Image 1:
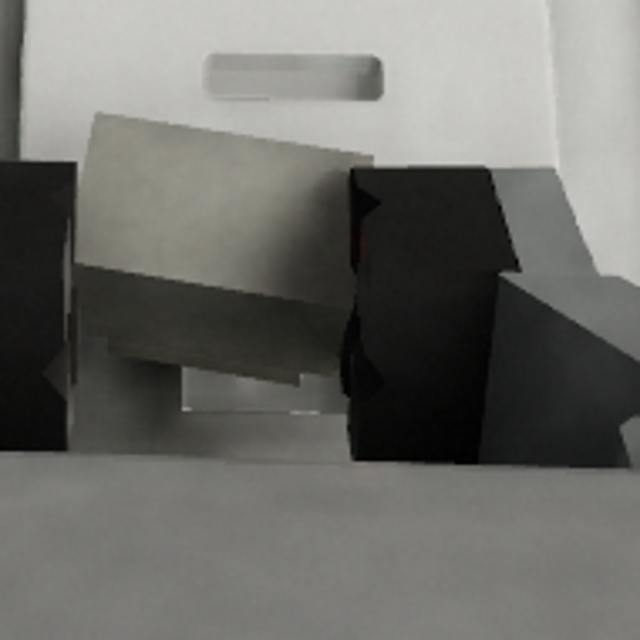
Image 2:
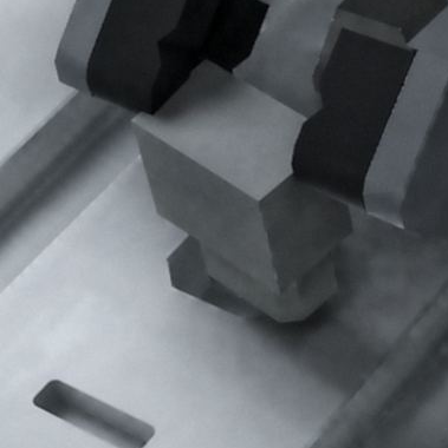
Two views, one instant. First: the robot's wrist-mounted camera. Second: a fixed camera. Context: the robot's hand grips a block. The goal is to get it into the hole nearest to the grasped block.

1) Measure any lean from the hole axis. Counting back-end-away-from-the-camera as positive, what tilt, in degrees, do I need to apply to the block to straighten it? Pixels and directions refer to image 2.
3 degrees
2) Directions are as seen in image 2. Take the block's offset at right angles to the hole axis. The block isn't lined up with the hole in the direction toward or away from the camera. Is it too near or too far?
Too near
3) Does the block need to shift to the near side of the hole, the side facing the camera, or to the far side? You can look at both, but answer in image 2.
far
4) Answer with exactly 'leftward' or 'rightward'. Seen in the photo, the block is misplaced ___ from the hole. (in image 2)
rightward
